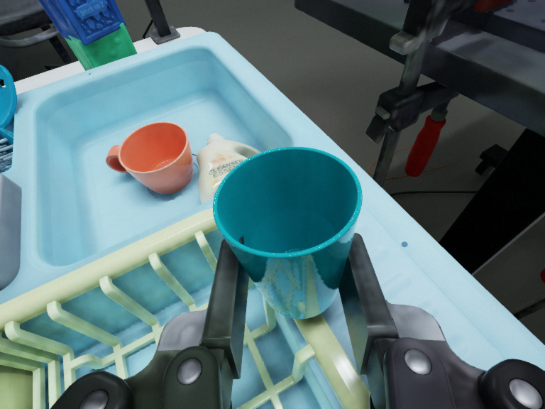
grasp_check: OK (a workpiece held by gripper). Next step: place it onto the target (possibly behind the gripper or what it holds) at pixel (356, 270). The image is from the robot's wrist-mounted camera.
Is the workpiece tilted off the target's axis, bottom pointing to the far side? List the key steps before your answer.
Bottom at (299, 281)
50 mm back along its center line: (286, 200)
If it were straight, that would be at (295, 212)
The difference has a component of 11.8 px to the far side
At about 2.99 px/mm, that's 11.8 / 2.99 = 3.9 mm
Its rear end leans asin(3.9 / 50) = 4° that way, so its bottom points to the near side
Answer: No
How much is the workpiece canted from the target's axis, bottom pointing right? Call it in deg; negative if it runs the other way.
+4
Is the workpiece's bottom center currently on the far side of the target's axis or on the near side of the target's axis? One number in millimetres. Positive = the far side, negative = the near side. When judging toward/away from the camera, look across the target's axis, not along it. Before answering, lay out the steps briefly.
Bottom at (299, 281), target at (356, 270)
Gap along the axis ≈ 14.2 mm
Pushed straight on, it lands at (300, 293)
Its miss has a component of 35.0 px to the near side
Scale that way ≈ 2.09 px/mm
Offset = 35.0 / 2.09 = 16.7 mm
Answer: -16.7
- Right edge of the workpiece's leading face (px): (338, 289)
